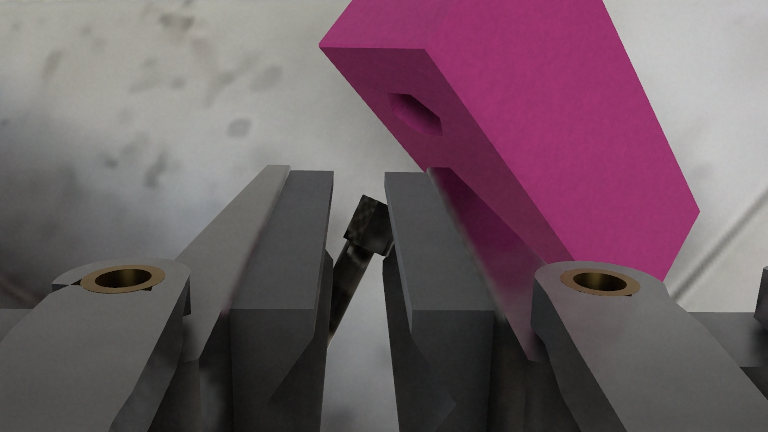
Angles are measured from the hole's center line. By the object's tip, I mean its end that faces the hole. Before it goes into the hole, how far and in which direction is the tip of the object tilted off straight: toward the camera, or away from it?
14° toward the camera

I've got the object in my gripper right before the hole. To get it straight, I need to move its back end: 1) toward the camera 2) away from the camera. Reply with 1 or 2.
1

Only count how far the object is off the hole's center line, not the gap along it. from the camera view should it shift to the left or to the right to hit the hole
to the left

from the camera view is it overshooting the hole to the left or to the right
to the right

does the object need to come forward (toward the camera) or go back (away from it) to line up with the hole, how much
forward, 2.6 mm

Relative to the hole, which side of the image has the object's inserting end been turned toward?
Left

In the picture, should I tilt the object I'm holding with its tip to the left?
No

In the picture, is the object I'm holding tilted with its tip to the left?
Yes
